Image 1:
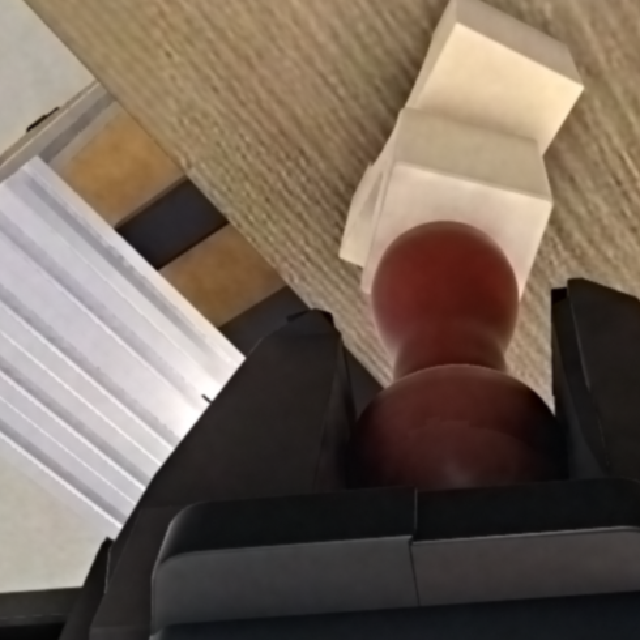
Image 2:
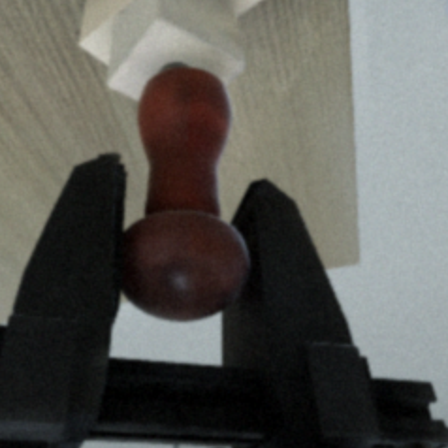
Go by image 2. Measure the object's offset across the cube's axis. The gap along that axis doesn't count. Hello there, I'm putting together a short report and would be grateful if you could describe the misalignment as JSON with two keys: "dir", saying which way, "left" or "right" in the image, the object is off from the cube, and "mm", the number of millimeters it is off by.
{"dir": "right", "mm": 2}
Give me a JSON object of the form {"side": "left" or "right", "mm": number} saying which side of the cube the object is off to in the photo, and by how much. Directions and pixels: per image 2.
{"side": "right", "mm": 2}
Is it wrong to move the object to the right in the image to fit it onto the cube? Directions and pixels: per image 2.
Yes
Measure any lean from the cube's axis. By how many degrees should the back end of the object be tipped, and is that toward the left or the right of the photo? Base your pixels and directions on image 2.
4°, toward the right.
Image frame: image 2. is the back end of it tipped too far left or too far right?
left
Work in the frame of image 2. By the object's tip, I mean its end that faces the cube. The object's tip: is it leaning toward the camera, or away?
toward
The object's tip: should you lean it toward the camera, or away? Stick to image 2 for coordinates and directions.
away
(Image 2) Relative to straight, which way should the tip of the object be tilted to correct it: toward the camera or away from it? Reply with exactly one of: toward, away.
away
